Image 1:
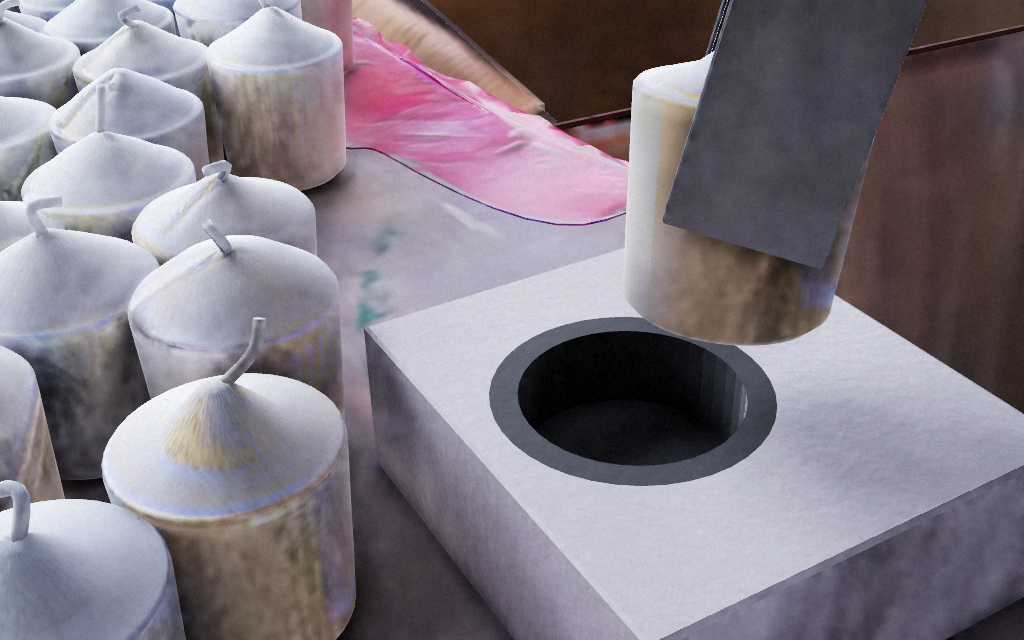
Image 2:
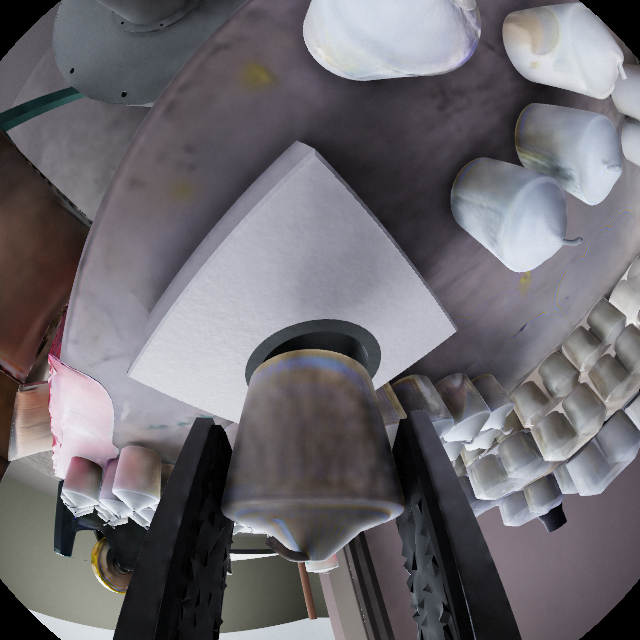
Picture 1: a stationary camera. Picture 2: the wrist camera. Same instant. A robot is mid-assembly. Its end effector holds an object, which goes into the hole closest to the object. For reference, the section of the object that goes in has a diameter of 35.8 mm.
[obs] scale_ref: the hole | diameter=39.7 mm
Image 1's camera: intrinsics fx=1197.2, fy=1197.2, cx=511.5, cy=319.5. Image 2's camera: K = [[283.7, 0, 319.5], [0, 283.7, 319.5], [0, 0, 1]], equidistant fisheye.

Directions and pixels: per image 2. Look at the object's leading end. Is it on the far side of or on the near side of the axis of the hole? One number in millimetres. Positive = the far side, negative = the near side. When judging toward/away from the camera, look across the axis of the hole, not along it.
-15

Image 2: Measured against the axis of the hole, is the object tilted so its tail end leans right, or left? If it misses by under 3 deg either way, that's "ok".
left

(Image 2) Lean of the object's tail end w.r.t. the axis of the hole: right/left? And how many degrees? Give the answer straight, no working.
left, 9 deg

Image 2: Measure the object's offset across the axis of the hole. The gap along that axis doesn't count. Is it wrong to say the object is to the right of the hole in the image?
Yes

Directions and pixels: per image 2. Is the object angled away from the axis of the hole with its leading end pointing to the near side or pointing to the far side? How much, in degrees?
far side, 3 deg

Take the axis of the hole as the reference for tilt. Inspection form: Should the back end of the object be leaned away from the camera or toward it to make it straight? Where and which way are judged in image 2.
The back end should be leaned 3° away from the camera.
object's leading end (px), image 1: (723, 308)
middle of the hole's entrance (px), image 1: (631, 392)
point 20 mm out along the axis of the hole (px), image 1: (636, 294)
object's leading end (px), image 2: (311, 387)
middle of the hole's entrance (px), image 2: (315, 373)
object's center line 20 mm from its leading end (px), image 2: (311, 452)
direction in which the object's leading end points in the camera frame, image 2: [-0.03, -0.62, 0.78]
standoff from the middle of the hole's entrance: 16 mm
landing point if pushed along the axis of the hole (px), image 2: (302, 346)
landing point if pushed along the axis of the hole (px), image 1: (716, 388)

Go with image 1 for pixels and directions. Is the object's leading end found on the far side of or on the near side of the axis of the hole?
far side

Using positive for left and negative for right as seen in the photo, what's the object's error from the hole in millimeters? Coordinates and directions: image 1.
-15 mm

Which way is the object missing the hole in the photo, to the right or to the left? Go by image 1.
It's missing it to the right.
